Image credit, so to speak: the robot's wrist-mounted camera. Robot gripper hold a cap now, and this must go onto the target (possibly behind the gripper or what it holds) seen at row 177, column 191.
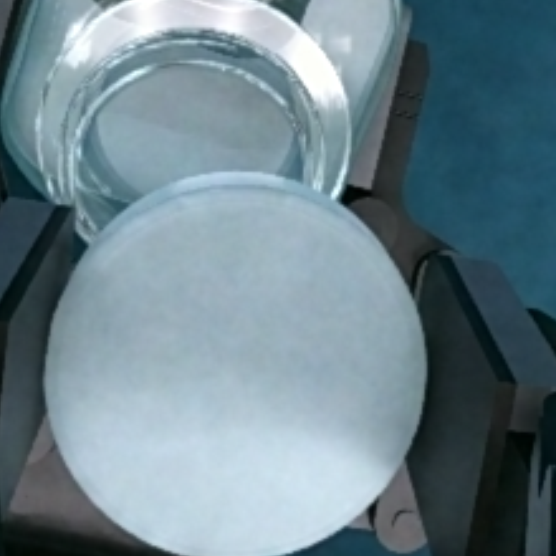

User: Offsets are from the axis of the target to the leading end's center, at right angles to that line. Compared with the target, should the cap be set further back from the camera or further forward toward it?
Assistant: Further forward
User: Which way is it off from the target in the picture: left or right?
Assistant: Right
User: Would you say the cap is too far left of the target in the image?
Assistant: No
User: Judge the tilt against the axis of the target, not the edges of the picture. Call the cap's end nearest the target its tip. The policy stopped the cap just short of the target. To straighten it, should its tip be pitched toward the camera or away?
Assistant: Its tip should be pitched toward the camera.
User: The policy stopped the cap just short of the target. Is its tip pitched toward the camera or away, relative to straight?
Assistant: Its tip is pitched away from the camera.
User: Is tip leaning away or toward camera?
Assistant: away
